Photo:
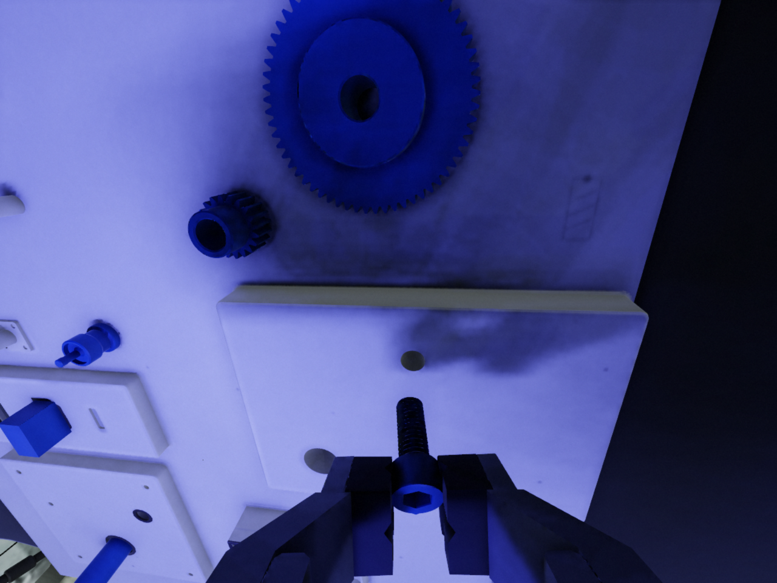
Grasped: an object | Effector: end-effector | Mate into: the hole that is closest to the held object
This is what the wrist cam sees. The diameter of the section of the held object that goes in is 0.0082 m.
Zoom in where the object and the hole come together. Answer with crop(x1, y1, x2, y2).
crop(320, 300, 560, 540)
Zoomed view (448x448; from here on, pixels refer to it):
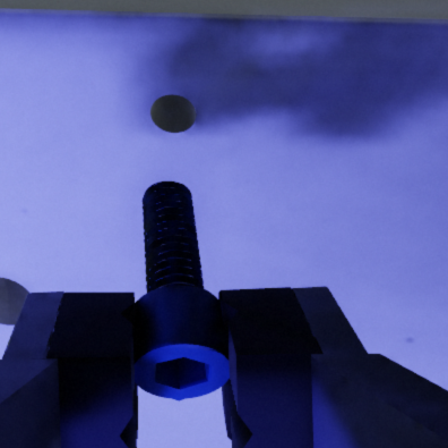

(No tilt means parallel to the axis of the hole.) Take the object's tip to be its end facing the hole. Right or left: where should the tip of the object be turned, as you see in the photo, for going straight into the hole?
right

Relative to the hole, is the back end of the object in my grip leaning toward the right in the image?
Yes

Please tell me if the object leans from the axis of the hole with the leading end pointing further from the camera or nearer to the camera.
nearer

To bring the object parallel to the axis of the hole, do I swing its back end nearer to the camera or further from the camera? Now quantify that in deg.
5 degrees nearer

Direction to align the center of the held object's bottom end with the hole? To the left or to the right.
left

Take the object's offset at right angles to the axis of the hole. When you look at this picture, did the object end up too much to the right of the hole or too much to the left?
right

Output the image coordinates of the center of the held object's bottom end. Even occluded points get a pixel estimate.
[166, 196]

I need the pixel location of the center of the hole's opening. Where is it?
[173, 114]

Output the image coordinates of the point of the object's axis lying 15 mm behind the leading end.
[173, 278]

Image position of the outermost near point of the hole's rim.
[175, 95]

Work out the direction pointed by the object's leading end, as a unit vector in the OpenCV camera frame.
[0.00, -0.50, 0.87]

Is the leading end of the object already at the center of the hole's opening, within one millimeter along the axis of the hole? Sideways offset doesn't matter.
no

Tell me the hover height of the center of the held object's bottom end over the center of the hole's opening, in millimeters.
22.6

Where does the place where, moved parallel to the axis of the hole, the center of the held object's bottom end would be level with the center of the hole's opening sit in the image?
[176, 114]
